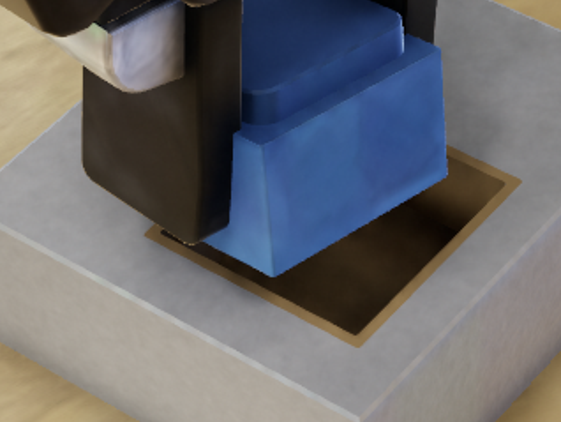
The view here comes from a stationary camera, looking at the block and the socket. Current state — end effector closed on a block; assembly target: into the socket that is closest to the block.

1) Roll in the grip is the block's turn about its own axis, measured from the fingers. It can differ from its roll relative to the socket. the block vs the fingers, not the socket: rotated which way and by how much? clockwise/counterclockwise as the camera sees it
clockwise, 2°
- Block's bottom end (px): (278, 185)
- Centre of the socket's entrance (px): (333, 208)
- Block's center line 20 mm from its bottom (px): (266, 50)
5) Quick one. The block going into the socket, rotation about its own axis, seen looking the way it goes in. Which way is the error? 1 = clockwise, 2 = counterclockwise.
1
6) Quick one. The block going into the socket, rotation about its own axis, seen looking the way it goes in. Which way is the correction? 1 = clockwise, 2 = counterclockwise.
2
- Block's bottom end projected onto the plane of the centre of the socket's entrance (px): (283, 220)
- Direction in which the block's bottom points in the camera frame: [0.06, 0.82, 0.57]
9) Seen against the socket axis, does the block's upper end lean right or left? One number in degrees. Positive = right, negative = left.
2
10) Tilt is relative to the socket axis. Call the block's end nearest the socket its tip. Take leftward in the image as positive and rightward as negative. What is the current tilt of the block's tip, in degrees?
2°
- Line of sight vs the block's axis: 59°
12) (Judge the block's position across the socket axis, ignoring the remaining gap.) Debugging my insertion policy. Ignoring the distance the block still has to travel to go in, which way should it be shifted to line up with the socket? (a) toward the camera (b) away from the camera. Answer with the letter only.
b
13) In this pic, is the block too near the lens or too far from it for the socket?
Too near
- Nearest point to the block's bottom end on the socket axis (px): (329, 172)
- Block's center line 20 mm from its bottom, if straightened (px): (264, 71)
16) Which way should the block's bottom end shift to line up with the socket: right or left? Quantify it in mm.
Right, 6.9 mm
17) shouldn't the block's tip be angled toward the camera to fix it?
no
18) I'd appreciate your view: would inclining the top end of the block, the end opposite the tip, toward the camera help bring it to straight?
Yes
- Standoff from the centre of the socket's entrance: 6.7 mm
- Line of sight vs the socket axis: 45°
